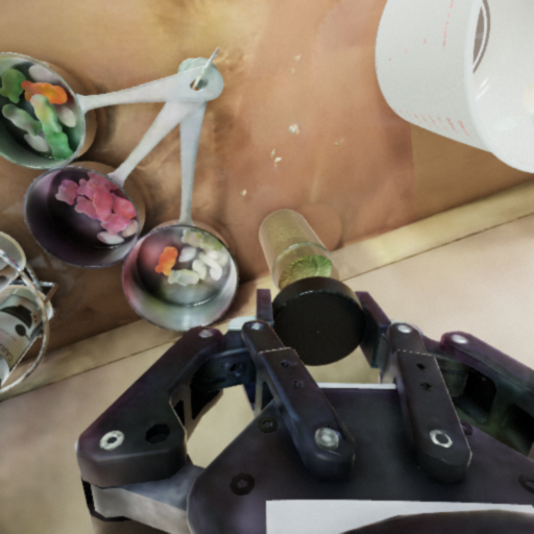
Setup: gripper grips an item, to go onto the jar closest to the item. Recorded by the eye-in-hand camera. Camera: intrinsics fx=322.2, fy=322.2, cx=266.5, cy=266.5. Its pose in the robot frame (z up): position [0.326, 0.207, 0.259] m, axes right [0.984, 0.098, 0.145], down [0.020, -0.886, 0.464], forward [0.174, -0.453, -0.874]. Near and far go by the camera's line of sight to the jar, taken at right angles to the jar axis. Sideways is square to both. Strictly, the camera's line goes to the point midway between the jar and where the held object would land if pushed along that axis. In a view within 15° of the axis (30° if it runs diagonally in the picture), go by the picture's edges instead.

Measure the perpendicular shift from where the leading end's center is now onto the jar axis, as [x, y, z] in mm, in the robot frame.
[11.2, -8.3, 0.0]
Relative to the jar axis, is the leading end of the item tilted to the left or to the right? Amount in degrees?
7° right
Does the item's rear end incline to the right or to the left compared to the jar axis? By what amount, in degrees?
7° left
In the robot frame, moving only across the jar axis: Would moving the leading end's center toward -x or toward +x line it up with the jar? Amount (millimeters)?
11 mm +x
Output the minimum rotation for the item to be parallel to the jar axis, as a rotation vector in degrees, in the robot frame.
[-1, 7, 0]
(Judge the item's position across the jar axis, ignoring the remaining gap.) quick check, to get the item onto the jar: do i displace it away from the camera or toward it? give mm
away from the camera, 13 mm
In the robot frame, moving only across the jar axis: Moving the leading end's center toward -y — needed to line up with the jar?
yes
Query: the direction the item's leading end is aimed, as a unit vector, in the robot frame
[0.13, 0.02, -0.99]
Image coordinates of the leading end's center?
(314, 315)
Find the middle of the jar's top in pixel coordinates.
(304, 273)
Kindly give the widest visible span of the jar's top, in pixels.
56
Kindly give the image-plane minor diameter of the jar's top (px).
47
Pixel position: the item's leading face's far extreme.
(329, 346)
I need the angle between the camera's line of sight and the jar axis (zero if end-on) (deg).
33
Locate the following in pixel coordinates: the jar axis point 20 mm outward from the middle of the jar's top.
(312, 288)
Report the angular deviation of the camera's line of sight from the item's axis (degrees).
38
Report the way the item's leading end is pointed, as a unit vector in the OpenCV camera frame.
[-0.02, -0.48, 0.88]
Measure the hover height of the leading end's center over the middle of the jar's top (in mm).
59
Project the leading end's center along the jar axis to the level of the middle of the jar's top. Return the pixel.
(289, 261)
